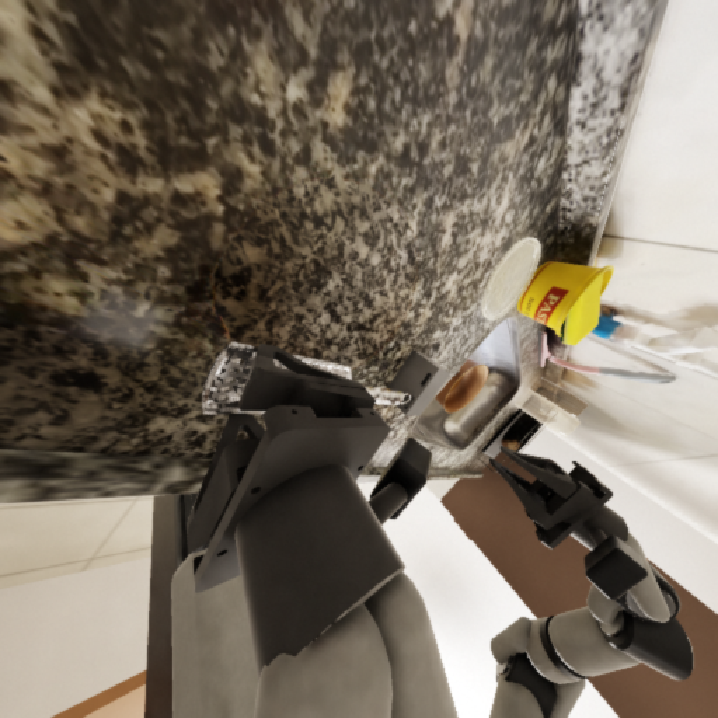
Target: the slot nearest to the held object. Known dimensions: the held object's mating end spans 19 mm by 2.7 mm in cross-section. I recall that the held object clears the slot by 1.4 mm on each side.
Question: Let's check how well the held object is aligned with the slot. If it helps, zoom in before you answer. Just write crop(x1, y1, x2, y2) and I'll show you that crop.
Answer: crop(320, 330, 470, 480)
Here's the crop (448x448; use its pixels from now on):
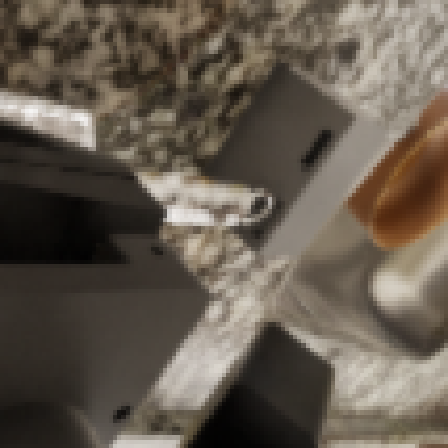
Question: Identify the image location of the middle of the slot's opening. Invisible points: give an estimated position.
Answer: (267, 218)
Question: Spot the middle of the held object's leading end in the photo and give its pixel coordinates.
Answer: (269, 208)
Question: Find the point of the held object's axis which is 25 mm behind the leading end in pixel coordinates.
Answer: (237, 204)
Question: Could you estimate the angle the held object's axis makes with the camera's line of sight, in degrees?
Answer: 33 degrees
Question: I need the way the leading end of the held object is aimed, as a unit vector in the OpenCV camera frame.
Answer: [0.71, 0.18, 0.68]
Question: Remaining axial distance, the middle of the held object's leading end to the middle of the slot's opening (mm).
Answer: Hard to tell at this size: about 0 to 14 mm. A closer look would settle it.
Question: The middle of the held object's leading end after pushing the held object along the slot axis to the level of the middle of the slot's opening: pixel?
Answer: (271, 208)
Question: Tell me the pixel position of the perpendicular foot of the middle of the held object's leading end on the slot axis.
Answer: (265, 218)
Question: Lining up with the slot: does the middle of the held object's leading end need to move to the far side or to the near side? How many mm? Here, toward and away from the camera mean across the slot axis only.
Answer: Can't tell exactly from this view: somewhere between 2.0 mm to the near side and 7.0 mm to the far side. I'd look again from closer, or from another side.
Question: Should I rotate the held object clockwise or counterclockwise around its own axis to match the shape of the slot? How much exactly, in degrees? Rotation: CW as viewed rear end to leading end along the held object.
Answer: Hard to tell from this view: somewhere between 15 degrees clockwise and 12 degrees counterclockwise. I'd look again from closer, or from another side.
